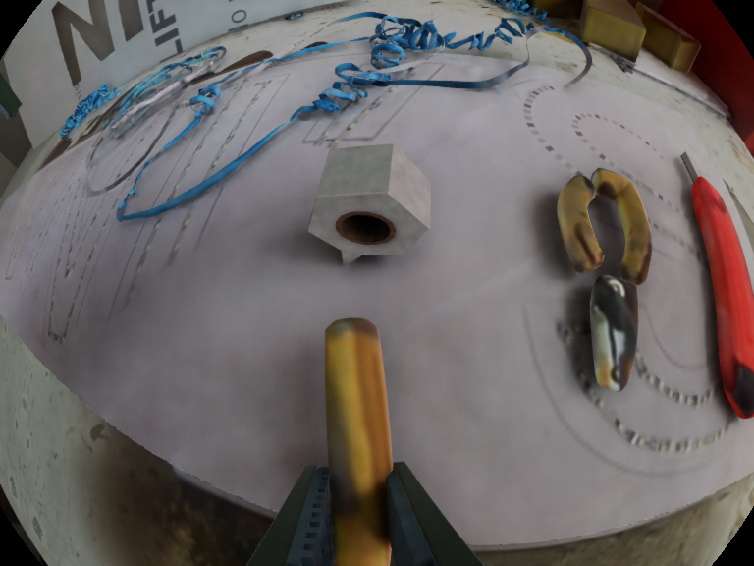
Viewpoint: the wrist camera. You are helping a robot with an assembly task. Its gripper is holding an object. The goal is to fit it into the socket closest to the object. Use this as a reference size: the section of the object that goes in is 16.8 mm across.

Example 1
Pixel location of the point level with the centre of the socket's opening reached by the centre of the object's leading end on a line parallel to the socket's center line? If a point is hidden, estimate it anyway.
[365, 225]

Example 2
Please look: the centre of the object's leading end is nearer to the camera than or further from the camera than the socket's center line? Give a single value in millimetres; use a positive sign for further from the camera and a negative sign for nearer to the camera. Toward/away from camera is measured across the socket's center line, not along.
-3

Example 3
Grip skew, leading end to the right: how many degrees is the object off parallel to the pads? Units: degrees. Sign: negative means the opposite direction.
+2

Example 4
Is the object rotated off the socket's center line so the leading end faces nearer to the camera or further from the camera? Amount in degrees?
Nearer, 1 degree

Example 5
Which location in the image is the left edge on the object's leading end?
[329, 321]

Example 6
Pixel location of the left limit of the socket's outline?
[340, 226]

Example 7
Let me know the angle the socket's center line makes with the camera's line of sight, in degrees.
58 degrees

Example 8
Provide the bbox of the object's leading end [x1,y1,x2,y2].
[329, 315, 374, 326]

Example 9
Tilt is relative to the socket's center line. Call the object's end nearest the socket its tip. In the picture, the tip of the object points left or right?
left

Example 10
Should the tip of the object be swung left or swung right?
It should be swung right.

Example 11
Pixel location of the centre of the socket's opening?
[365, 229]

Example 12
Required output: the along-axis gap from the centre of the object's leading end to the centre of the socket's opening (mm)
34 mm

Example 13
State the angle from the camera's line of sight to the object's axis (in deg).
77 degrees

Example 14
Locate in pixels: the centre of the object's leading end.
[352, 321]
